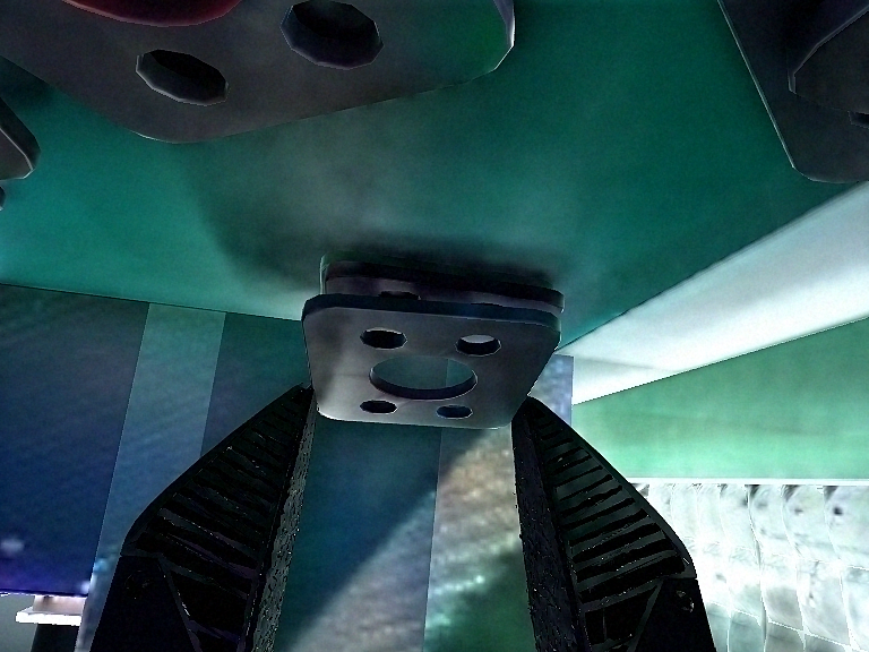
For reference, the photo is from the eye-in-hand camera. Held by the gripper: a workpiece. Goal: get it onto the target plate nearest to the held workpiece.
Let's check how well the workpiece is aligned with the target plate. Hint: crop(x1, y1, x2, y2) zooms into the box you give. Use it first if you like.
crop(170, 140, 680, 650)
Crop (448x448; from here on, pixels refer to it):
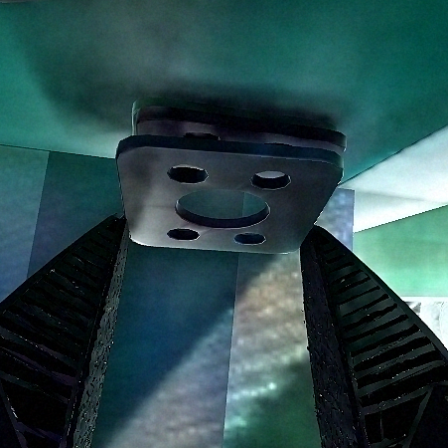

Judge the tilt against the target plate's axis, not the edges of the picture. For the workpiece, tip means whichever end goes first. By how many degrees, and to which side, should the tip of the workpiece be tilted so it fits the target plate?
3° to the right

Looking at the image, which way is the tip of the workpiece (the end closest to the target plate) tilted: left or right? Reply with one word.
left

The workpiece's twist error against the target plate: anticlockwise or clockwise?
The twist error is anticlockwise.
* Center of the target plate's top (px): (228, 161)
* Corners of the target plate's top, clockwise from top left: (133, 114), (357, 145), (290, 191), (135, 172)

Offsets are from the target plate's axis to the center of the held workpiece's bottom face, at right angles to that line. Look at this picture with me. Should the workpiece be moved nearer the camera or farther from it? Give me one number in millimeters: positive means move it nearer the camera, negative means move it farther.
-7 mm

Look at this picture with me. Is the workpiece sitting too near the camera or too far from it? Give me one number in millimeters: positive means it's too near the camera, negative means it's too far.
+7 mm
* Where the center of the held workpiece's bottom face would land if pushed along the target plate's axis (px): (227, 154)

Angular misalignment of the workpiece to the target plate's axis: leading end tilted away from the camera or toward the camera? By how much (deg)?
15° away

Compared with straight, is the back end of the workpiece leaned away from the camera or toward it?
Toward the camera
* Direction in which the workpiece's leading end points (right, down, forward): [0.03, -0.87, 0.50]
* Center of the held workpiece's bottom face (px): (222, 200)
